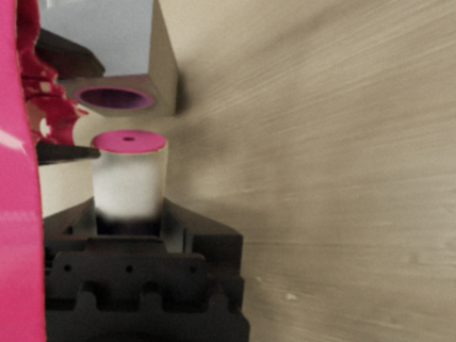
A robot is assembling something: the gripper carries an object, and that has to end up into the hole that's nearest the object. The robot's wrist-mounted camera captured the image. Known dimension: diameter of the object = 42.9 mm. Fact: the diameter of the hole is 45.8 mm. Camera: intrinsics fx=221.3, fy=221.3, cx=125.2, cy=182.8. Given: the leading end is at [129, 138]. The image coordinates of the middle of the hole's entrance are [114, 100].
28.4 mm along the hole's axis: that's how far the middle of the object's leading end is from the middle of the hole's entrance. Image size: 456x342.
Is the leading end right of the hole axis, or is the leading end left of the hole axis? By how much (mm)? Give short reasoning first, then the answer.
Leading end at [129, 138], hole at [114, 100]
Gap along the axis ≈ 28.4 mm
Pushed straight in, it lands at [132, 85]
Its miss has a component of 17.6 px right
Scale that way ≈ 1.65 px/mm
Offset = 17.6 / 1.65 = 10.7 mm
Answer: 10.7 mm right
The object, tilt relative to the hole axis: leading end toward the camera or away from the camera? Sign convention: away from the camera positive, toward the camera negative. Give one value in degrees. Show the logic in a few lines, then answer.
If it were straight, the object would be seen about 84° from end-on
It's seen about 107° from end-on
Its back end leans 107 - 84 = 23° away from the camera, so its leading end points toward the camera
Answer: -23
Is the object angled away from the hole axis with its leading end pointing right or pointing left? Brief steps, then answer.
Leading end at [129, 138]
50 mm back along its center line: [128, 213]
If it were straight, that would be at [123, 227]
The difference has a component of 5.8 px right
At about 1.63 px/mm, that's 5.8 / 1.63 = 3.6 mm
Its back end leans asin(3.6 / 50) = 4° that way, so its leading end points left
Answer: left
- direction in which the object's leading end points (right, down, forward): [0.00, -0.88, -0.47]
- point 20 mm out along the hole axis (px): [112, 130]
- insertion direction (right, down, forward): [0.07, -0.99, -0.09]
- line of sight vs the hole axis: 75 deg
